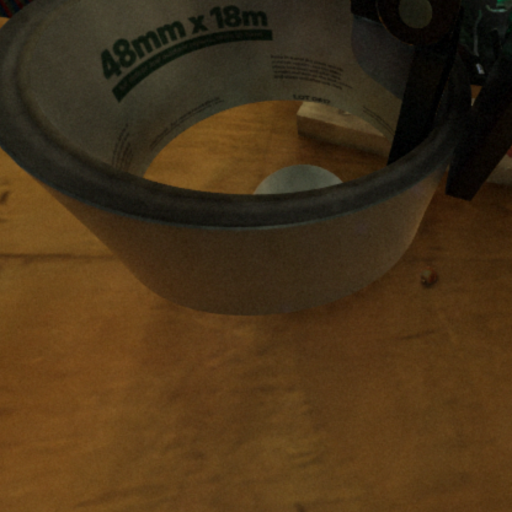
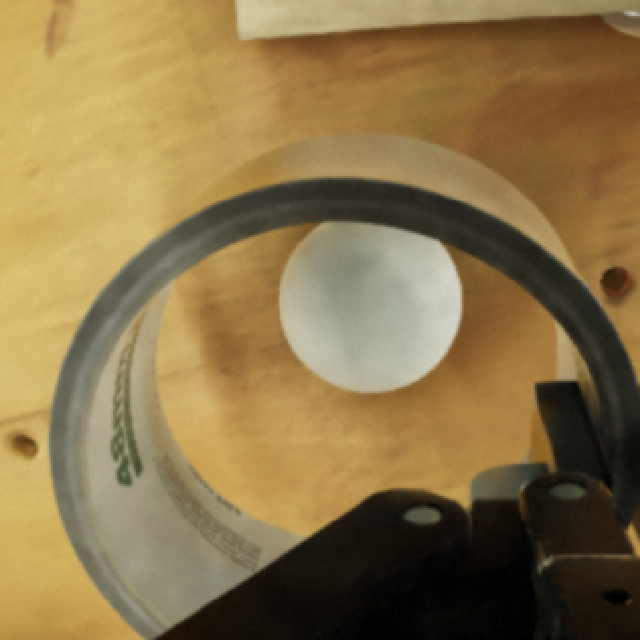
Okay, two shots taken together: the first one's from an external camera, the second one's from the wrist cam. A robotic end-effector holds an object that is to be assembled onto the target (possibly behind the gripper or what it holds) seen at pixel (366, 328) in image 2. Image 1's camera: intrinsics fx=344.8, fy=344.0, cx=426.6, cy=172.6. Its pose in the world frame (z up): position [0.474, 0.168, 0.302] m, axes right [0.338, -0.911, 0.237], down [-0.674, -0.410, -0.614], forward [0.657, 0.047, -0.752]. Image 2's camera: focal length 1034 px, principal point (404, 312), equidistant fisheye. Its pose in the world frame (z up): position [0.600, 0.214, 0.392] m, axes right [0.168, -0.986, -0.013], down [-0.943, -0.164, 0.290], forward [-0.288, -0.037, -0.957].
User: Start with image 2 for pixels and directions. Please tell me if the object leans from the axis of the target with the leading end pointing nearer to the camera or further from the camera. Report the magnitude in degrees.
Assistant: 0°

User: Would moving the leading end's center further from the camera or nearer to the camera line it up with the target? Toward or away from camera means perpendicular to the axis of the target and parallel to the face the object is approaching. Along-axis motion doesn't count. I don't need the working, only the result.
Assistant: Nearer

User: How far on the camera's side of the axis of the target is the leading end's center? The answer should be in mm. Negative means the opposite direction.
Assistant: -4.4

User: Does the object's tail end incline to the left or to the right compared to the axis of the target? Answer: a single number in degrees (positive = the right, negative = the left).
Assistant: 0
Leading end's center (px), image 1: (288, 176)
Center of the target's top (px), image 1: (301, 185)
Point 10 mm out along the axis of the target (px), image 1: (300, 168)
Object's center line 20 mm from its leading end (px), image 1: (283, 134)
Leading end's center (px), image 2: (352, 363)
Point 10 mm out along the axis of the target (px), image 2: (364, 344)
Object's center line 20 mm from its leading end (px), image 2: (345, 402)
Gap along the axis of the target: 9.5 mm
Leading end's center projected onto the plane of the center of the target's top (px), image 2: (355, 347)
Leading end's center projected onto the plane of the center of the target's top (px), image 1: (290, 192)

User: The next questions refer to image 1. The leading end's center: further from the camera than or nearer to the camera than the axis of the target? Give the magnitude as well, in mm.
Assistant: Nearer, 2.5 mm

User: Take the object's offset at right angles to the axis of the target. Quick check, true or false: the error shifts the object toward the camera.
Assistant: True
